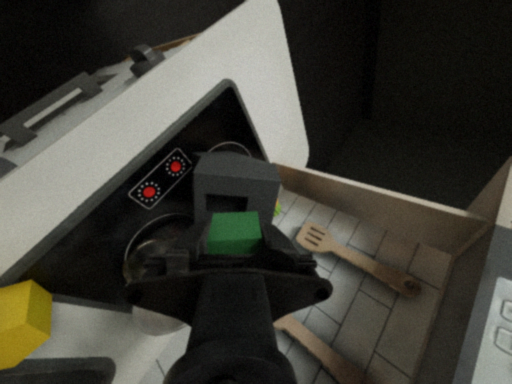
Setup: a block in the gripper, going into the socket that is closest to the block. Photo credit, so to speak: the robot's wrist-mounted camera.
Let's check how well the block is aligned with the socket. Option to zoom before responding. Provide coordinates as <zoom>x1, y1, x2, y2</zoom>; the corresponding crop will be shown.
<zoom>200, 160, 310, 270</zoom>
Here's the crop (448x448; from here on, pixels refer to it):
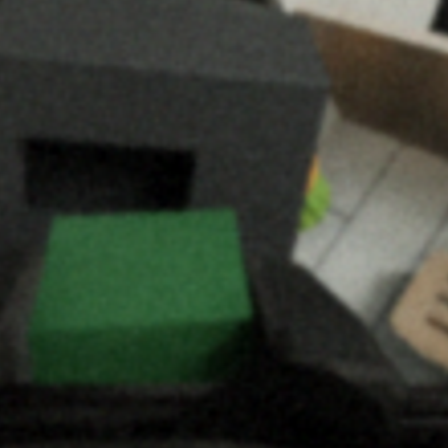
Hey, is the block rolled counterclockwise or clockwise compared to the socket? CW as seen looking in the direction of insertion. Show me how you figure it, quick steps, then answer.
Across its leading end, its midline runs from (59, 270) to (233, 261)
Matched to the socket, that would run from (58, 260) to (233, 271)
So it's rolled about 8° counterclockwise
Answer: Counterclockwise
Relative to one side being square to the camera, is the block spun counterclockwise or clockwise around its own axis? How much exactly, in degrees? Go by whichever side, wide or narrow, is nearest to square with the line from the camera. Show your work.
Across its leading end, its midline runs from (59, 270) to (233, 261)
Square to the camera, that would run from (58, 265) to (233, 265)
So it's rolled about 4° counterclockwise
Answer: Counterclockwise, 4°
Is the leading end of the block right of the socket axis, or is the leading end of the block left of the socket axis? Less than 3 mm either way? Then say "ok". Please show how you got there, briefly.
Leading end at (147, 265), socket at (103, 199)
Gap along the axis ≈ 25.3 mm
Pushed straight in, it lands at (149, 198)
Its miss has a component of 45.7 px right
Scale that way ≈ 4.17 px/mm
Offset = 45.7 / 4.17 = 11.0 mm
Answer: Right
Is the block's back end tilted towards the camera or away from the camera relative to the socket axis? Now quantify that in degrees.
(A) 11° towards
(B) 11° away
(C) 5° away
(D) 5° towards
D
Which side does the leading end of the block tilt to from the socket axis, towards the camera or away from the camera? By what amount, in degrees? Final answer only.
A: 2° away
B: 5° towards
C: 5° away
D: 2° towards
C
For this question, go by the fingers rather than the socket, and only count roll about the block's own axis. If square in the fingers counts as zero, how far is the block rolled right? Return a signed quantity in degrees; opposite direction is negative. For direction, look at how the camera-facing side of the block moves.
-5
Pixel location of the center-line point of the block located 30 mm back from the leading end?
(145, 358)
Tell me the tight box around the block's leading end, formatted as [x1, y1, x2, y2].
[53, 208, 233, 320]
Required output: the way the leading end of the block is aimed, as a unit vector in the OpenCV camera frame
[-0.08, -0.41, 0.91]
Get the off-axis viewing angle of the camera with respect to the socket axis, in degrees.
35°
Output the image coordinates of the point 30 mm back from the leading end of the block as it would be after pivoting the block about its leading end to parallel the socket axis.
(143, 370)
